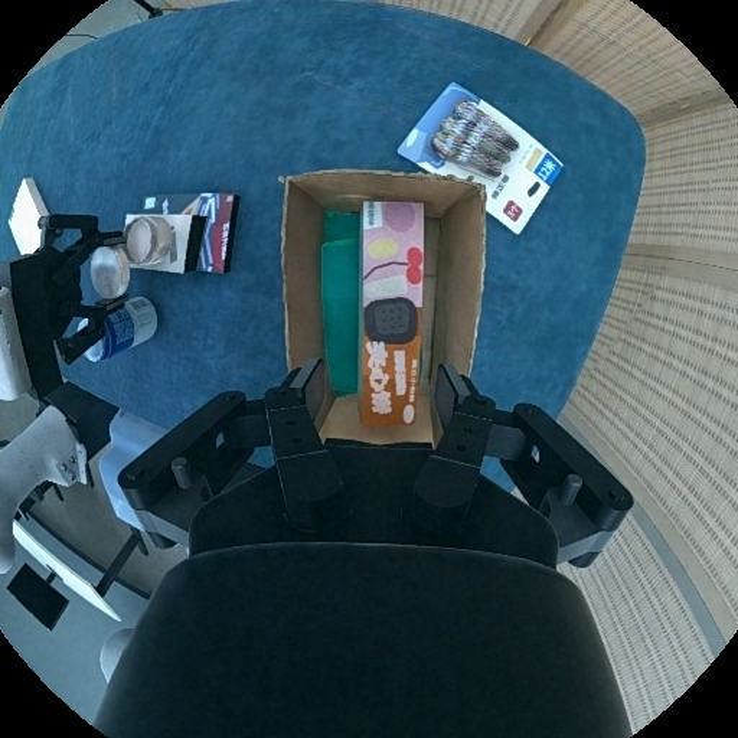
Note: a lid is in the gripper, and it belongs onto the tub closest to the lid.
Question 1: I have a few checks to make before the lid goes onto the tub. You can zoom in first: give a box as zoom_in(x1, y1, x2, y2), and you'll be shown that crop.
zoom_in(20, 170, 180, 330)
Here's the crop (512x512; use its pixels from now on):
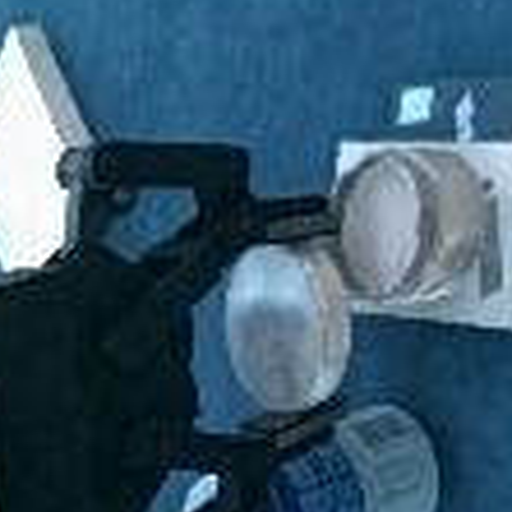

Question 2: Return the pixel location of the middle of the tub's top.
(368, 227)

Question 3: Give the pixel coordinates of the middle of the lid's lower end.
(298, 320)

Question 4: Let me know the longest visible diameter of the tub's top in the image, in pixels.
150 px

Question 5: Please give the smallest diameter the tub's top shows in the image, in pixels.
98 px

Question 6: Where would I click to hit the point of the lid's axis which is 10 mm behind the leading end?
(277, 327)

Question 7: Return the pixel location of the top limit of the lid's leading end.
(290, 235)

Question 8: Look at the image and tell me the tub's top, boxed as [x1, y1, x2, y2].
[321, 153, 420, 300]

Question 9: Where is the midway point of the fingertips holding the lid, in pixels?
(323, 314)

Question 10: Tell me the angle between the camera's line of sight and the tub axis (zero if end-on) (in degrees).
45°

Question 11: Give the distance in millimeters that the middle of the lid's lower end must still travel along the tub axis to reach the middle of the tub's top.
22.8 mm

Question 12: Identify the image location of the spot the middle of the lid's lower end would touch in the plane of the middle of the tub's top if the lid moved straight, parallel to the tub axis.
(342, 312)

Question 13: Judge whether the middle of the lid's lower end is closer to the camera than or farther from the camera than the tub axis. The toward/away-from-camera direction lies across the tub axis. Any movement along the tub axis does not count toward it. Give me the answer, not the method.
Farther

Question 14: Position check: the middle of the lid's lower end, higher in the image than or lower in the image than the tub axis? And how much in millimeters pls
Lower, 28.7 mm

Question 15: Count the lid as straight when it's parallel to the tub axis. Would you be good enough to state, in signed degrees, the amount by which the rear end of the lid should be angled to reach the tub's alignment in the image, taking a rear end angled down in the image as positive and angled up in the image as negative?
-5°

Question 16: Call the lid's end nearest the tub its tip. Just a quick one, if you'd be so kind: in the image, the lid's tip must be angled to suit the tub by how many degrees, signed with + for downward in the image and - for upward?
+5°
